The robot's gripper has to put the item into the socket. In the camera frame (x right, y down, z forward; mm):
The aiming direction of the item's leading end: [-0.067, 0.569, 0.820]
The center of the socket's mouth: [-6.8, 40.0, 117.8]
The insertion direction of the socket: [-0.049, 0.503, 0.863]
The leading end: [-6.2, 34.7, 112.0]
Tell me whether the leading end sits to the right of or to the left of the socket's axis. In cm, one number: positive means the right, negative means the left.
0.03
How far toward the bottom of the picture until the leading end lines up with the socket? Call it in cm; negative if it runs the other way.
0.17
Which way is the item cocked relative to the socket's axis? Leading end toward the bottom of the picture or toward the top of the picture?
Down
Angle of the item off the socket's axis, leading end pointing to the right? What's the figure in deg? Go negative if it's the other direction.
-1
